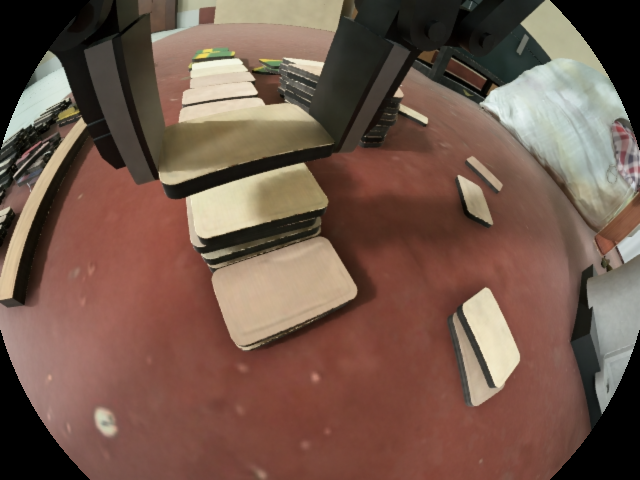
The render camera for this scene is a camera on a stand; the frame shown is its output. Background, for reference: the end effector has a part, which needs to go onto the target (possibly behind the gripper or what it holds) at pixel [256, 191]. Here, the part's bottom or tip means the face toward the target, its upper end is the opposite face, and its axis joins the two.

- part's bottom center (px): x=242, y=144
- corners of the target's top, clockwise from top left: x=188, y=180, x=301, y=158, x=333, y=206, x=196, y=241
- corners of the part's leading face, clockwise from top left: x=157, y=143, x=291, y=113, x=337, y=155, x=167, y=205
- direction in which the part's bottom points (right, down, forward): [-0.22, 0.56, 0.80]
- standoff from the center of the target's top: 21.7 mm
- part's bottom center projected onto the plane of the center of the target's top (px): x=244, y=196
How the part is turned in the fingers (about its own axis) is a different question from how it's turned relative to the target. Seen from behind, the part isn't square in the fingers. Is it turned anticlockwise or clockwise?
anticlockwise
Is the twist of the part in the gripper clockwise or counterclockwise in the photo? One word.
counterclockwise
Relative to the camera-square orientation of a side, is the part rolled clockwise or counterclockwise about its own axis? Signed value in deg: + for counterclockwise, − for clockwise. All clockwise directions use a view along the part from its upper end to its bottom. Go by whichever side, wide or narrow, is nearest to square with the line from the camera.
+20
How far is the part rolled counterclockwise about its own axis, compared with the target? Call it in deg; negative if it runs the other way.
+8
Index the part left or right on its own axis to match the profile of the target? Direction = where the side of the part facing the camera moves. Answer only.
left
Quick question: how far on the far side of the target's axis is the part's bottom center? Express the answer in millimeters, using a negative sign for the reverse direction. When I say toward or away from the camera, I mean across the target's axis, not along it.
-2.5
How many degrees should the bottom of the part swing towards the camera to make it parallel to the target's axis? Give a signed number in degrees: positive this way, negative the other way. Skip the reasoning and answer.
0
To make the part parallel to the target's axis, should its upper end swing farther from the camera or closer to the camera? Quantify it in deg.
0°
